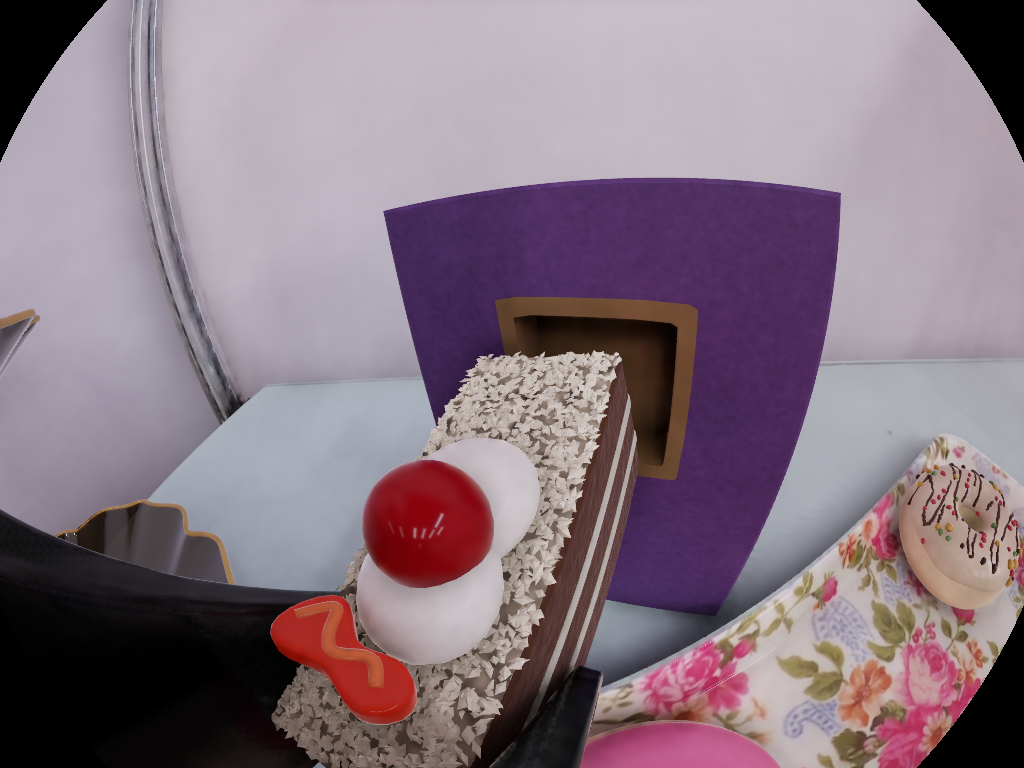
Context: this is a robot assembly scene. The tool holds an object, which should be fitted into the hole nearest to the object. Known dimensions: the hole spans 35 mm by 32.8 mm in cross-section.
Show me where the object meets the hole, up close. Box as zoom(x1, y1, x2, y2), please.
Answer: zoom(140, 148, 760, 768)
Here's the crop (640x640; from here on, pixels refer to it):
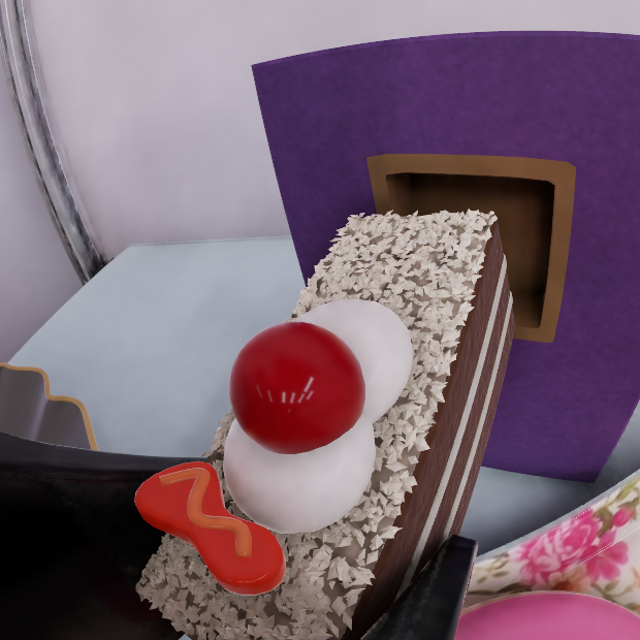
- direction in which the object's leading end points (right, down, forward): [0.36, -0.67, 0.65]

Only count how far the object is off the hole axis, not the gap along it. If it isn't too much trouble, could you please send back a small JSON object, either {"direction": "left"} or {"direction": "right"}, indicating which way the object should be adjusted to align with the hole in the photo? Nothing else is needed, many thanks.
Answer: {"direction": "right"}

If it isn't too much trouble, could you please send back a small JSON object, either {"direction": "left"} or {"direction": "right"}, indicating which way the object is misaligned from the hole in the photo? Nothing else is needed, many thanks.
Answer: {"direction": "left"}

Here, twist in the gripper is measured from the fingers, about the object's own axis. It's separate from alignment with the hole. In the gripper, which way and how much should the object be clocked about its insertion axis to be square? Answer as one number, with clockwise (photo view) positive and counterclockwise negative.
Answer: 5°
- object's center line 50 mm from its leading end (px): (330, 524)
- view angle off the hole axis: 34°
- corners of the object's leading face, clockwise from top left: (347, 209), (498, 203), (517, 322), (396, 313)

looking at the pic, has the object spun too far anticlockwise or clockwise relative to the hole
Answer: anticlockwise

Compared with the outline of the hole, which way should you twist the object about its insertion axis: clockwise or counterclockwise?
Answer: Twist it clockwise.
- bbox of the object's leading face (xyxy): [347, 203, 517, 322]

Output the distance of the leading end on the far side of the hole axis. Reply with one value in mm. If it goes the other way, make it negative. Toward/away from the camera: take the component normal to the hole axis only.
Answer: 2.1

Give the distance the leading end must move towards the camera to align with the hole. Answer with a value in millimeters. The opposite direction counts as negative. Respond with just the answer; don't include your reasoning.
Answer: 2.1
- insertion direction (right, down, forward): [0.39, -0.50, 0.78]
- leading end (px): (438, 269)

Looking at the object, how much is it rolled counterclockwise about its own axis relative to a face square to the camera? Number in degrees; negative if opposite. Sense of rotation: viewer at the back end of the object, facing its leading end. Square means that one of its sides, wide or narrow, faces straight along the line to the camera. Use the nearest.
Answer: 28

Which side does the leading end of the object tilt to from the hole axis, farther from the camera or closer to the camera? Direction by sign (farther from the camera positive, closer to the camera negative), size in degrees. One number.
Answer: -11

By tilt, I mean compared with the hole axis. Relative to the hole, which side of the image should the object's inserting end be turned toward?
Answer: Right
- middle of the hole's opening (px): (469, 255)
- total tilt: 12°
